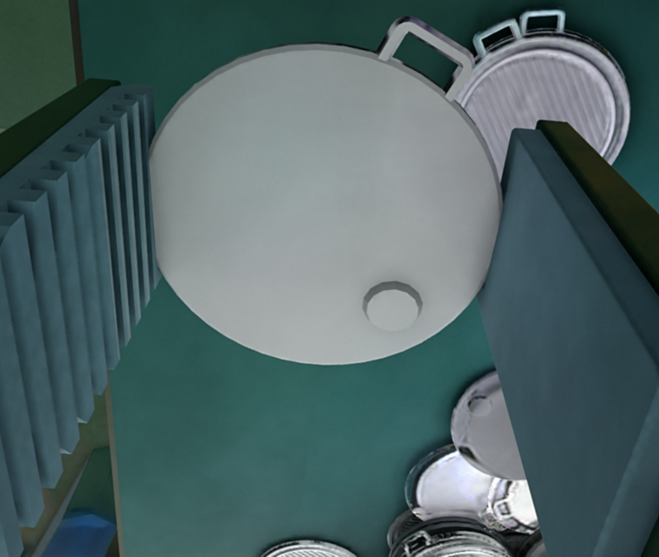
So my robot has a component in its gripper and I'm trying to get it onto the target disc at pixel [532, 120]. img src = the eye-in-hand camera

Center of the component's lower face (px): (330,206)
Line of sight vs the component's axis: 28°
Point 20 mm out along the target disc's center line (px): (550,156)
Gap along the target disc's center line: 78.8 mm
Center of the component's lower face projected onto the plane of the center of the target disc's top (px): (351,30)
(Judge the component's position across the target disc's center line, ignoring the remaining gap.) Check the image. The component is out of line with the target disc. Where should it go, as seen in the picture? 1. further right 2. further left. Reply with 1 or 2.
1
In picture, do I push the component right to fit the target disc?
Yes
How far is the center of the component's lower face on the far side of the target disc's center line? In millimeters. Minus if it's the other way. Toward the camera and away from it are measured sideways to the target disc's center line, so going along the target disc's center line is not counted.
-30.8
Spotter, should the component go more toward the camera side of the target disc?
No
